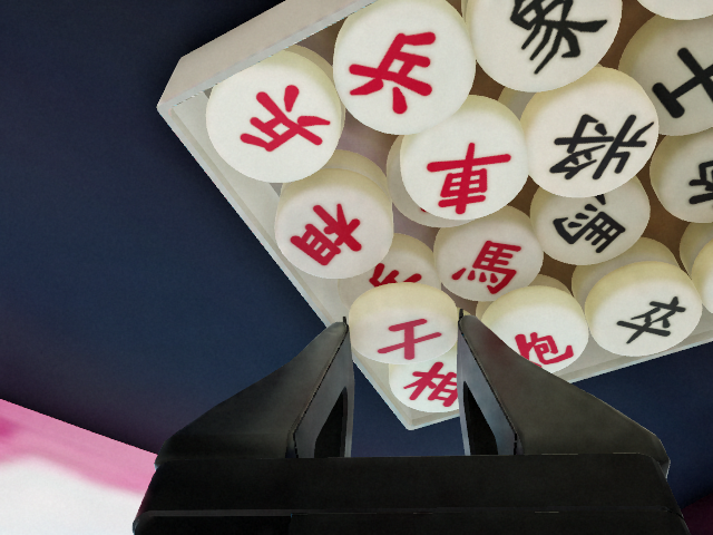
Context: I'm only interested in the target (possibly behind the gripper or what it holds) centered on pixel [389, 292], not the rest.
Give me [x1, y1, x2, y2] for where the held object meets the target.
[290, 180, 530, 420]
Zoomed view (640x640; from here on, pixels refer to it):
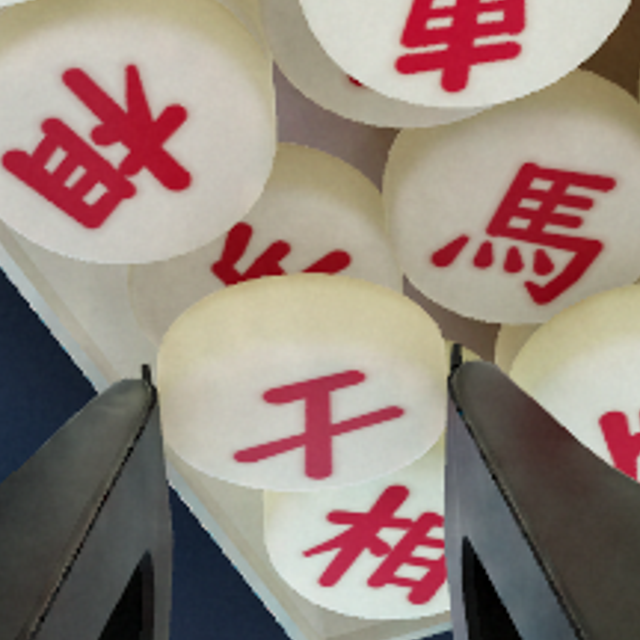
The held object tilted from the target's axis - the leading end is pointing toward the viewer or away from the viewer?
toward
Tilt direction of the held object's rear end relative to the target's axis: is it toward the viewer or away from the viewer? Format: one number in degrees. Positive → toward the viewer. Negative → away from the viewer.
-14
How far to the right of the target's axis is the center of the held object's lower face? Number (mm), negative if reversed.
3
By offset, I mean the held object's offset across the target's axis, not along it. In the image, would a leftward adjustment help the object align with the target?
Yes
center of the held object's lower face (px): [300, 344]
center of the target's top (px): [264, 300]
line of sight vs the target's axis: 43 degrees
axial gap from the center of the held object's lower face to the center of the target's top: 6 mm
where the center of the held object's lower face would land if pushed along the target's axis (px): [297, 297]
